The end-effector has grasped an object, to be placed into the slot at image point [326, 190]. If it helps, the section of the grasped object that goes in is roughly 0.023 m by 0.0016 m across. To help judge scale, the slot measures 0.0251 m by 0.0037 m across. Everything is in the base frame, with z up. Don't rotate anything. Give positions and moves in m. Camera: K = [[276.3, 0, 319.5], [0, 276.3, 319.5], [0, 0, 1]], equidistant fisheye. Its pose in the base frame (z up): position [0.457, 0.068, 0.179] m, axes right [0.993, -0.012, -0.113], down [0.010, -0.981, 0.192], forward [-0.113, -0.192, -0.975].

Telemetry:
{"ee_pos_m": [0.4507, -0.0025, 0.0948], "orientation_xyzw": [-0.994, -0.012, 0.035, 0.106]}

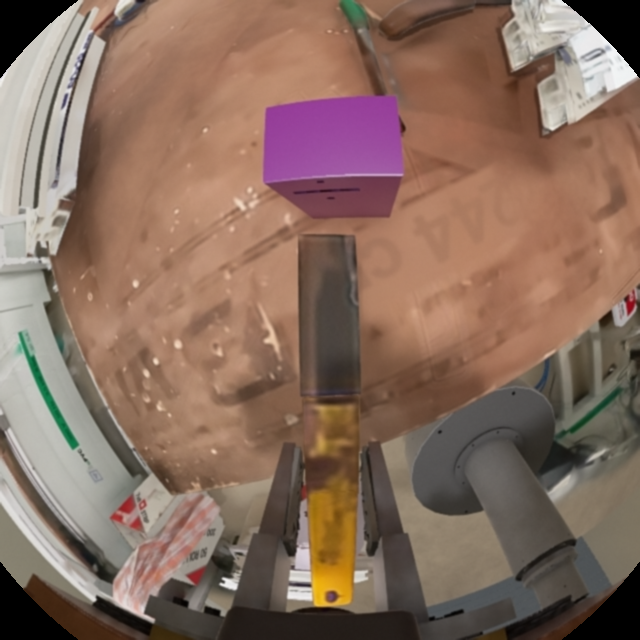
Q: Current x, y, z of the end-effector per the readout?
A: [0.4507, -0.0025, 0.0948]

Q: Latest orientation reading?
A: [-0.994, -0.012, 0.035, 0.106]
